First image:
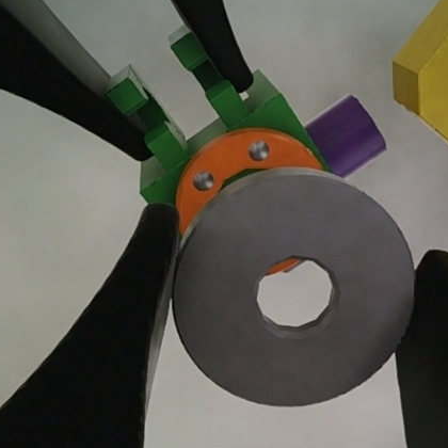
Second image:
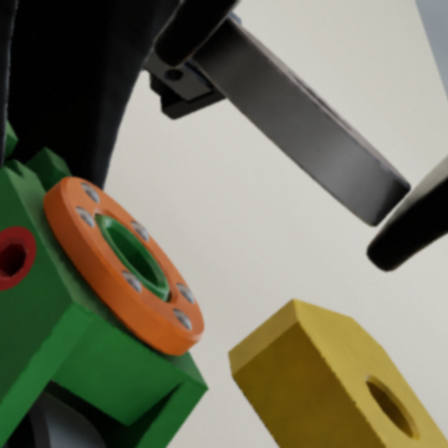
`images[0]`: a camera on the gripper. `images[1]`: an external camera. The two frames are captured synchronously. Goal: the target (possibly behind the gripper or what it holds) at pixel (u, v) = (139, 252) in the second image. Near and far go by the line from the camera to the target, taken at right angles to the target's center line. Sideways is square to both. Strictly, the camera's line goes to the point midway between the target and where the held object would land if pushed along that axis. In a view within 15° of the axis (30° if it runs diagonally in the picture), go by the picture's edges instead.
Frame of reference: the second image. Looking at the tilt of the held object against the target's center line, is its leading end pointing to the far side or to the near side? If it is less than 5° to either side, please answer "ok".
Near side
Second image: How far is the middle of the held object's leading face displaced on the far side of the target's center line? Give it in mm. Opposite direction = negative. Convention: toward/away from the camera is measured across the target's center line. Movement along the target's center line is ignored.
-1.4
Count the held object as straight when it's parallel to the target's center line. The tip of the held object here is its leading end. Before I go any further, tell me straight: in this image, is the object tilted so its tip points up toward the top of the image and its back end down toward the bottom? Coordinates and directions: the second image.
No
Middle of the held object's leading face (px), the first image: x=289, y=280
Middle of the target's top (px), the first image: x=256, y=210
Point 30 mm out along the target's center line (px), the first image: x=279, y=262
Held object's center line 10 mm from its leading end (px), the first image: x=296, y=297
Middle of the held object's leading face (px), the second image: x=282, y=143
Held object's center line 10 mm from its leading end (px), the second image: x=318, y=103
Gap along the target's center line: 34.7 mm
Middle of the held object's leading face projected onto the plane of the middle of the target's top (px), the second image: x=144, y=260
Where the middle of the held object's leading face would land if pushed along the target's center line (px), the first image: x=261, y=216
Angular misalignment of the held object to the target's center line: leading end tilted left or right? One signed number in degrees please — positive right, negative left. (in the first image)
1
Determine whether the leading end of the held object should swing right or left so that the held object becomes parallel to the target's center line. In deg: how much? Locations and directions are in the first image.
Left, 1°
